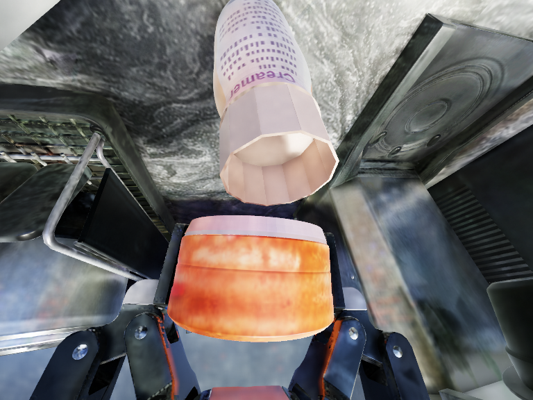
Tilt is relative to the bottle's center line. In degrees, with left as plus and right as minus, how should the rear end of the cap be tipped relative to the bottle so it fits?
-11°
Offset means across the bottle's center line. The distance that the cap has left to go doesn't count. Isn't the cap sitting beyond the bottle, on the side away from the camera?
Yes
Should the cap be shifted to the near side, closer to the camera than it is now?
Yes
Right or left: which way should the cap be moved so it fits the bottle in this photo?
right
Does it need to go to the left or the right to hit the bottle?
right
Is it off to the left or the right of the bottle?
left
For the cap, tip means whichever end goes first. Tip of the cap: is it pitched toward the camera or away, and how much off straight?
Toward, 13°
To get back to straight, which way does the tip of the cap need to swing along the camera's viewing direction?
Away from the camera
